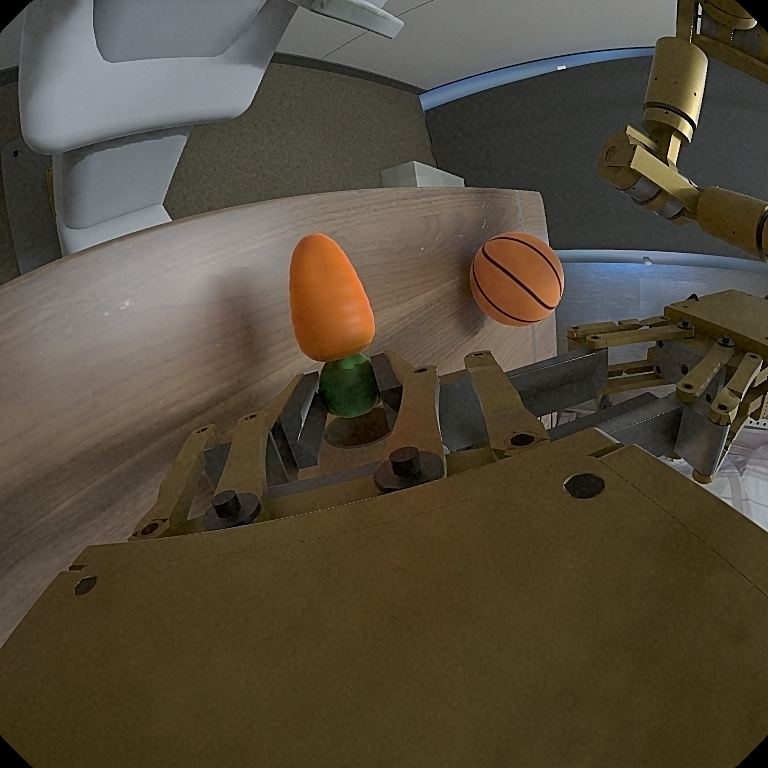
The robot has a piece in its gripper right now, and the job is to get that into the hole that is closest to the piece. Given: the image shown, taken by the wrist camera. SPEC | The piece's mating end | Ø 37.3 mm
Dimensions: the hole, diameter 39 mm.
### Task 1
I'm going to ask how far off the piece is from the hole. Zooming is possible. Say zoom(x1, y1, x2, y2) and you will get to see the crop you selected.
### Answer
zoom(200, 130, 520, 450)
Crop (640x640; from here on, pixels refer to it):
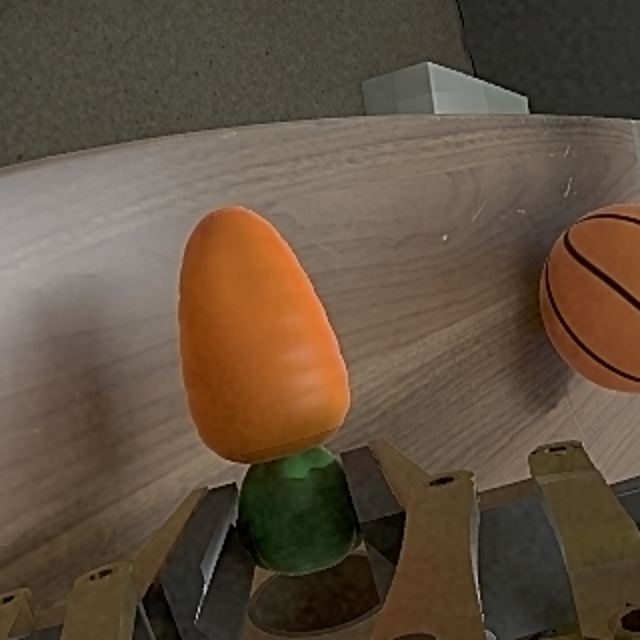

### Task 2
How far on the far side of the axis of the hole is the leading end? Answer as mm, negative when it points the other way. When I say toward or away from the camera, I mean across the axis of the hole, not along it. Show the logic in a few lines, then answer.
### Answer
Leading end at (316, 568), hole at (323, 590)
Gap along the axis ≈ 11.1 mm
Pushed straight in, it lands at (326, 603)
Its miss has a component of 13.7 px toward the camera
Scale that way ≈ 1.84 px/mm
Offset = 13.7 / 1.84 = 7.4 mm
Final answer: -7.4

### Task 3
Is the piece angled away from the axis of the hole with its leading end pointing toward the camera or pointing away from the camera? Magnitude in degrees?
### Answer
Toward, 13°
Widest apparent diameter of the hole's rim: 142 px
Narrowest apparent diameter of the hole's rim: 70 px
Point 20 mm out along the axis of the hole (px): (305, 525)
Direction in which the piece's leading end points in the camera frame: [0.24, 0.95, 0.18]
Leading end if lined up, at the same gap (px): (314, 555)
